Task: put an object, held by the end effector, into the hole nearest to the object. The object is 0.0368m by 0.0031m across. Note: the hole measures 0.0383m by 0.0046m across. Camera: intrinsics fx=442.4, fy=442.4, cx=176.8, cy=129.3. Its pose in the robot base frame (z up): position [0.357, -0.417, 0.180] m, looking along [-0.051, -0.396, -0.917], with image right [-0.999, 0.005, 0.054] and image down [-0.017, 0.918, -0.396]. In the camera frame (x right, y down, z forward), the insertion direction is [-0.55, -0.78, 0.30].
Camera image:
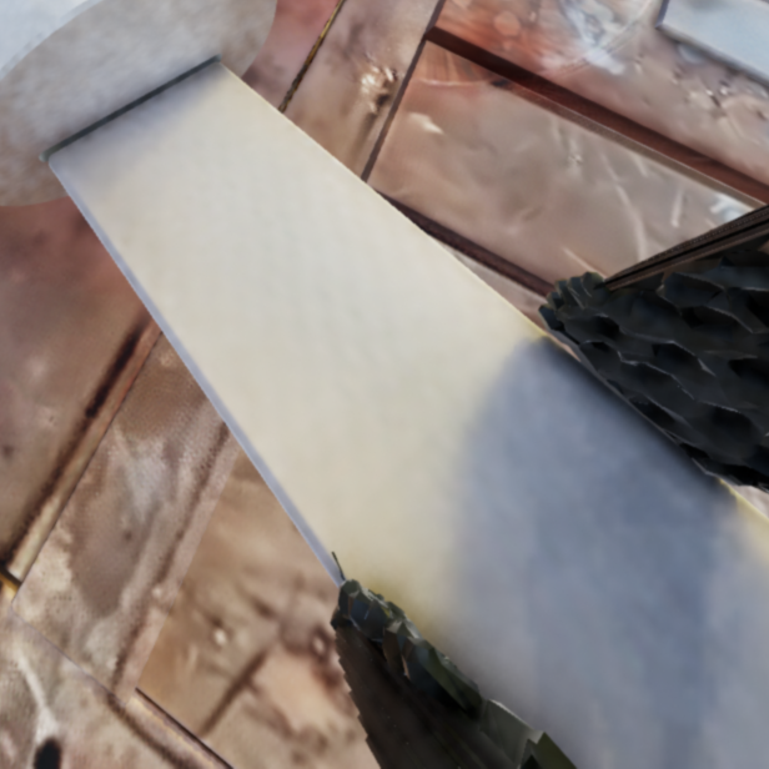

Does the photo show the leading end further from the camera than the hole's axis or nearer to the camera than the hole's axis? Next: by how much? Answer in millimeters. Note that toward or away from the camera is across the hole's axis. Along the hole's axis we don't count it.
Nearer, 0.7 mm
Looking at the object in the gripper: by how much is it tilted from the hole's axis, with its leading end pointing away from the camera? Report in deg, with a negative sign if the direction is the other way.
13.8
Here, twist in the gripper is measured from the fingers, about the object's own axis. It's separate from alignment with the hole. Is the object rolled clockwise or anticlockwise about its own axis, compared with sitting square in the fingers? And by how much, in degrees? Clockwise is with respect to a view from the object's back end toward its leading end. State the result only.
Anticlockwise, 0.7°
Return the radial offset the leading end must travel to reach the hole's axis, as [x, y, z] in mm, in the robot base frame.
[0.0, 0.0, -0.7]
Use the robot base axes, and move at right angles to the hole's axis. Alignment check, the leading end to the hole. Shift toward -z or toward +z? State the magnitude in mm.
-z, 0.7 mm
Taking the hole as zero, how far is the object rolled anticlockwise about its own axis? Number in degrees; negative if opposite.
-4.7
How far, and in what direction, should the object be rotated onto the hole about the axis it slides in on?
4.7 degrees counterclockwise
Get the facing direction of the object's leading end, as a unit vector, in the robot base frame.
[0.58, -0.77, -0.26]
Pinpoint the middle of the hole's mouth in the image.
(136, 105)
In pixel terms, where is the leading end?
(139, 109)
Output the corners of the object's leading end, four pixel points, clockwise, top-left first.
(45, 156), (218, 58), (217, 70), (50, 166)
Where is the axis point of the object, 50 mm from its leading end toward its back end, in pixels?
(368, 353)
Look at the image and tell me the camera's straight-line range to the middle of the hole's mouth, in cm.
8.1 cm
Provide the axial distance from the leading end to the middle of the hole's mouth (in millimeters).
1.2 mm
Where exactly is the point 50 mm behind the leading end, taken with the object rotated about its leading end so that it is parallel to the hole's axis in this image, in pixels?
(321, 372)
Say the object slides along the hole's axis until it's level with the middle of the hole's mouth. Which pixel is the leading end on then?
(136, 104)
